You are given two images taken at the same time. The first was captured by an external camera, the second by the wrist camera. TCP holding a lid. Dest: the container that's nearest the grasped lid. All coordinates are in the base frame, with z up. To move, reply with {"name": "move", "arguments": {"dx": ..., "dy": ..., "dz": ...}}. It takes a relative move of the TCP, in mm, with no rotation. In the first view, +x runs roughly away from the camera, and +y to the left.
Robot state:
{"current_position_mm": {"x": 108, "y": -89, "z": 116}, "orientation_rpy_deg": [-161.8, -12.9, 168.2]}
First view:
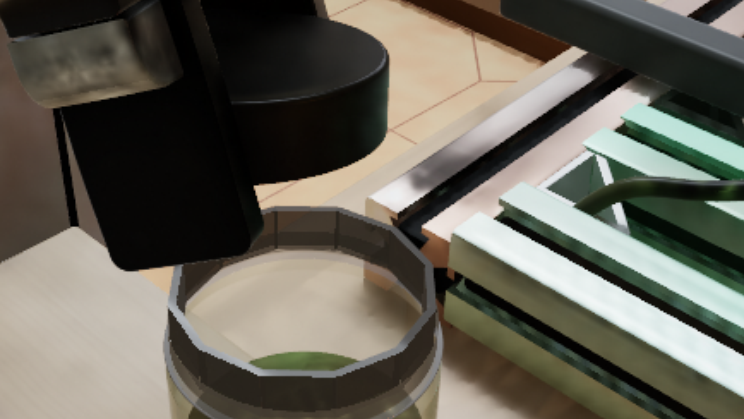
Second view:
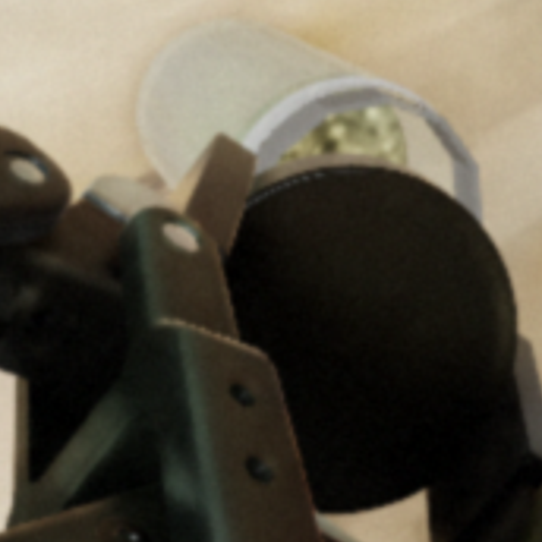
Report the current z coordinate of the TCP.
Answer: 116 mm
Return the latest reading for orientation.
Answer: [-161.8, -12.9, 168.2]
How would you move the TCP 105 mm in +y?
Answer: {"name": "move", "arguments": {"dx": 0, "dy": 105, "dz": 0}}
